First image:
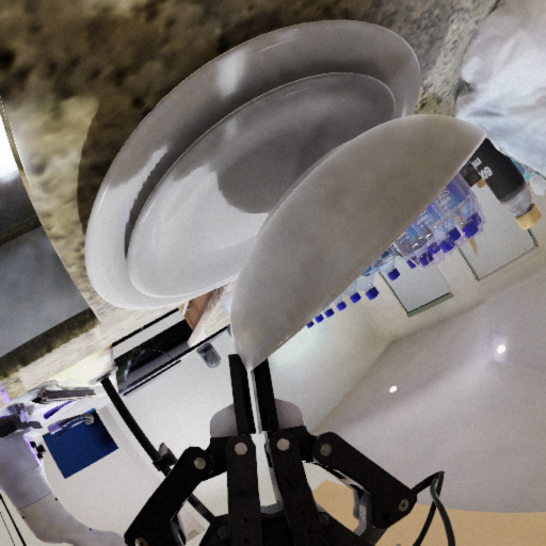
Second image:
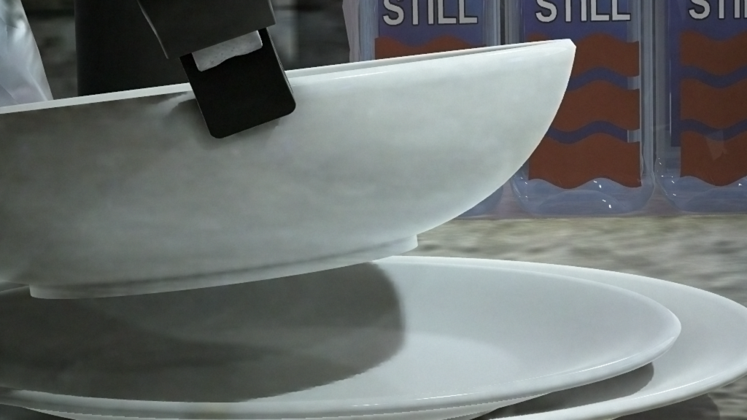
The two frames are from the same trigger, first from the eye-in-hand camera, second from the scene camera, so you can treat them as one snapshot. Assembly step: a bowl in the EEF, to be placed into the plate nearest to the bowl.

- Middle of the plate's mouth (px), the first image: (279, 209)
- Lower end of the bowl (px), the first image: (315, 203)
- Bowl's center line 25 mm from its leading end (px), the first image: (342, 229)
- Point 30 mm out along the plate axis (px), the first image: (305, 243)
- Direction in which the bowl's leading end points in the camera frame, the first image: [-0.66, -0.72, 0.20]
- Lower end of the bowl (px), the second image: (224, 268)
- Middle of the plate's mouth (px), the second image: (285, 322)
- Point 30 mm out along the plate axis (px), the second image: (283, 214)
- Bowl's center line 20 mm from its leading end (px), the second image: (215, 197)
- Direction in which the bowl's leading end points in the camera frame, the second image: [0.12, 0.99, 0.06]
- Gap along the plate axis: 13.0 mm
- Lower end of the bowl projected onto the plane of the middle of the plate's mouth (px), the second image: (226, 314)
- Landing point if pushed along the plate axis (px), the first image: (304, 189)

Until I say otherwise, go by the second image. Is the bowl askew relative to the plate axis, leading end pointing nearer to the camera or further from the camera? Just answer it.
Nearer

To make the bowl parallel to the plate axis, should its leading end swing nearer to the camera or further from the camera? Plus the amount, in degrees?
5° further

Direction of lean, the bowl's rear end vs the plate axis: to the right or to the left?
Left

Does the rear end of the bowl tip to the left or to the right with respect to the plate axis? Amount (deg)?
6° left

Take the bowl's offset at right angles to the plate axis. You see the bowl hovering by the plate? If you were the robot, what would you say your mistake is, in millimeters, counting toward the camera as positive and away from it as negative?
-15.3 mm

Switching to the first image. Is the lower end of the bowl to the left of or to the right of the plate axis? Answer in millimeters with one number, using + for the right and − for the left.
22.4

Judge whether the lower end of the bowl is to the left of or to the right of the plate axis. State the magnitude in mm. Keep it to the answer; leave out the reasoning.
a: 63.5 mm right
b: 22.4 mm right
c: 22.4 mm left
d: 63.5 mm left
b
